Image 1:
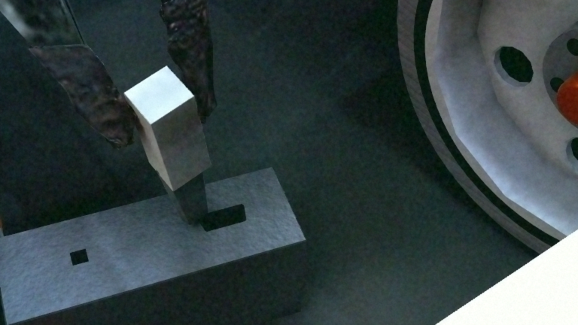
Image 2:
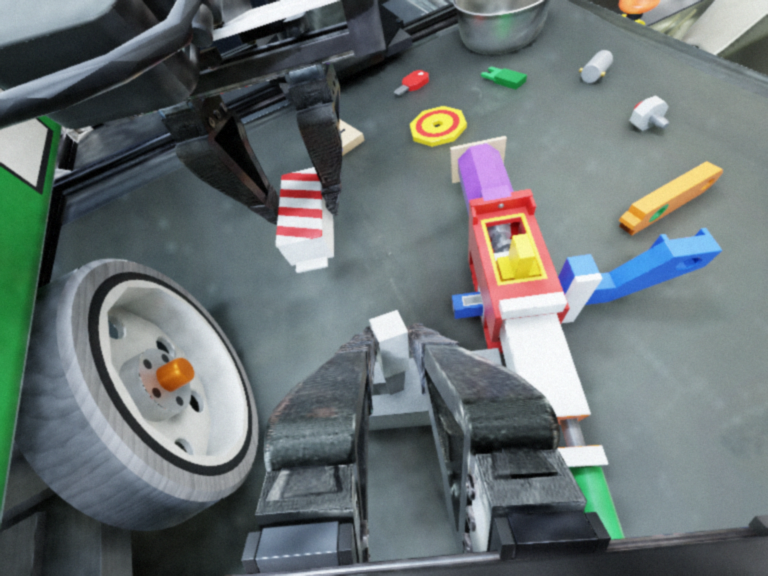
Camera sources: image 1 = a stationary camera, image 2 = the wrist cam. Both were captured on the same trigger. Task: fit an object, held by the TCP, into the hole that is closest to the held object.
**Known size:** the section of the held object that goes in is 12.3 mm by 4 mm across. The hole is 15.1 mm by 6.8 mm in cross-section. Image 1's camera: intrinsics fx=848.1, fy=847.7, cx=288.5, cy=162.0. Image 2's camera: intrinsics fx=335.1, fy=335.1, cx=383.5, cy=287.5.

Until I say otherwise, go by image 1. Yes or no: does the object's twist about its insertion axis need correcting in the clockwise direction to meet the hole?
Yes
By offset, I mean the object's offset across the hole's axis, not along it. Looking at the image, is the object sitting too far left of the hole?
Yes
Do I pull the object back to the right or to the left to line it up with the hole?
right
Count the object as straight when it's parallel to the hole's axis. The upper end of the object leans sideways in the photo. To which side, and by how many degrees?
Left, 5°
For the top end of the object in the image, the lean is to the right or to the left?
left
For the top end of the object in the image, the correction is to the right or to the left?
right
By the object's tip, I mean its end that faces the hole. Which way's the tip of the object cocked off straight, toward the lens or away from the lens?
Away
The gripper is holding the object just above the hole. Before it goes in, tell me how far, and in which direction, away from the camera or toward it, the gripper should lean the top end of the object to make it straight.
10 degrees, away from the camera
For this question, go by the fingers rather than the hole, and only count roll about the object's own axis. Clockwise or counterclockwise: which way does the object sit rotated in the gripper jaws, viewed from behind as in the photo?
Counterclockwise
